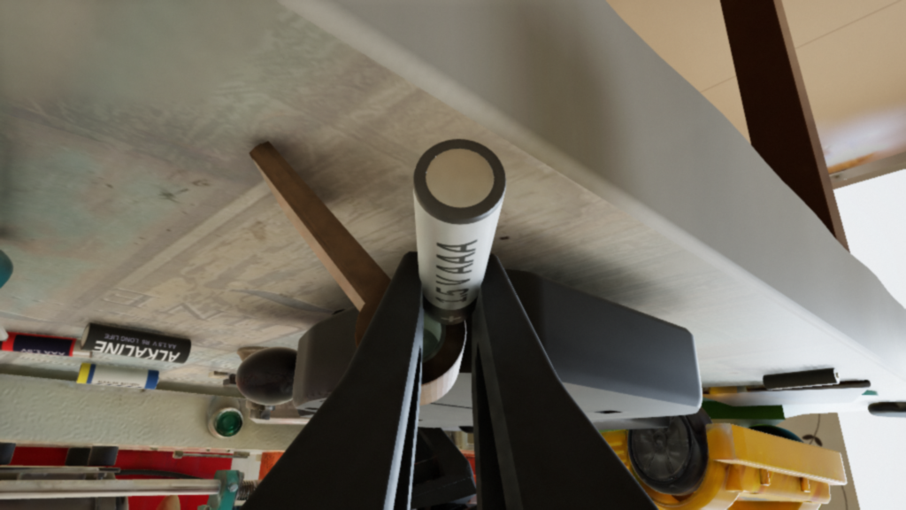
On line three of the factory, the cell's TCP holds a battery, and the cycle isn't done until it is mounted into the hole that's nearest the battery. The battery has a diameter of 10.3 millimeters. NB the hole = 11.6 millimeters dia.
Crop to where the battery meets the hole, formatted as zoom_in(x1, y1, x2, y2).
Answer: zoom_in(350, 190, 590, 430)
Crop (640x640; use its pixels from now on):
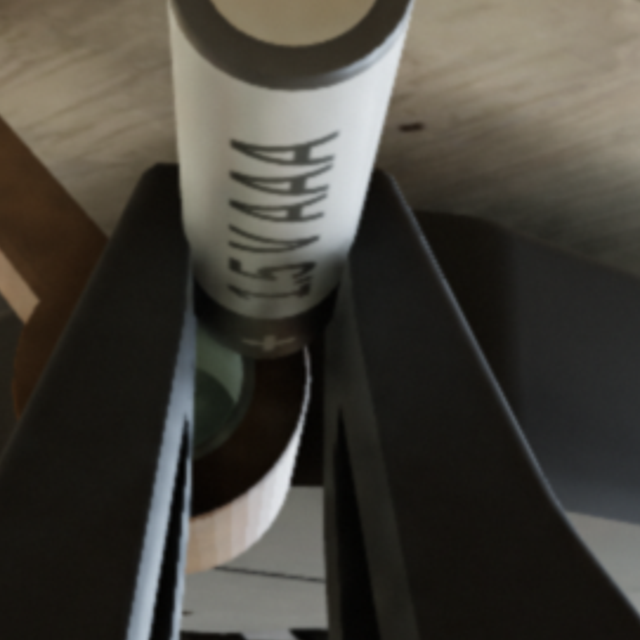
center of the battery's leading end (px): x=263, y=293
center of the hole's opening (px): x=161, y=372
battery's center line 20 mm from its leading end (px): x=272, y=185
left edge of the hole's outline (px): x=79, y=372
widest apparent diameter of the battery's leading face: 145 px
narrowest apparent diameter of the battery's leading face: 138 px
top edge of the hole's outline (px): x=163, y=294
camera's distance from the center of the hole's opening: 10.5 cm
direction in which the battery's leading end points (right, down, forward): [-0.03, 0.38, 0.92]

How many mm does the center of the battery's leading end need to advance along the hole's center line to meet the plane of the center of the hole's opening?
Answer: Hard to tell from nearly end-on: about 4 to 16 mm. A look from the side would help.
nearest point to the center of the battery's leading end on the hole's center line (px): x=157, y=350
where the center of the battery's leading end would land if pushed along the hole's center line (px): x=261, y=318

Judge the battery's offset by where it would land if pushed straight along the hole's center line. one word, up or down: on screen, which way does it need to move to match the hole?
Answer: down

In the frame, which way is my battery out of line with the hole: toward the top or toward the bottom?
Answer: top

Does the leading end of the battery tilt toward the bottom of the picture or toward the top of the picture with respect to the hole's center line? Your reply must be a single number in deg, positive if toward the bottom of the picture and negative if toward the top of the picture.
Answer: 1
